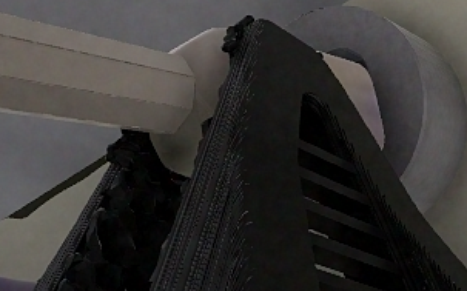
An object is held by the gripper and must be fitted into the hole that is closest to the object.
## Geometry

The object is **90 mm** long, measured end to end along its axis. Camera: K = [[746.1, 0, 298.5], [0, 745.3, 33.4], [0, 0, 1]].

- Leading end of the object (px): [340, 126]
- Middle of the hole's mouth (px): [323, 110]
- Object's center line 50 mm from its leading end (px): [126, 86]
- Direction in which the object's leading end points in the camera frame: [0.65, 0.21, 0.73]
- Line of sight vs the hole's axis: 34 degrees
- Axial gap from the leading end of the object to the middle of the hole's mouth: 3 mm
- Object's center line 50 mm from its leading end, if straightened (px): [154, 71]
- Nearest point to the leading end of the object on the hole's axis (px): [316, 108]
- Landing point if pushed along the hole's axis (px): [346, 128]
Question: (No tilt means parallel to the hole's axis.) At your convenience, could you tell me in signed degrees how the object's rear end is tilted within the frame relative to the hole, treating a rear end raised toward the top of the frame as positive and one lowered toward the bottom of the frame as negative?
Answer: -4°
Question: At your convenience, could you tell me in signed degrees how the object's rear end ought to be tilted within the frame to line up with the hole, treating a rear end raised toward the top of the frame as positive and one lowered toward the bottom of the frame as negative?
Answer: +4°
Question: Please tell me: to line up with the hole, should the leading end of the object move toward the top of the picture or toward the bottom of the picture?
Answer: Up
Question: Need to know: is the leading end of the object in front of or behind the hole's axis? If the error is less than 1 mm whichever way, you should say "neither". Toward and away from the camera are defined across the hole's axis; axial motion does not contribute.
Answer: In front
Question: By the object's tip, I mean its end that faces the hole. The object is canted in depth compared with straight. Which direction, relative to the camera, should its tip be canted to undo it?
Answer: Away from the camera
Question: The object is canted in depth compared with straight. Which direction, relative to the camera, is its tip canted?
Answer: Toward the camera
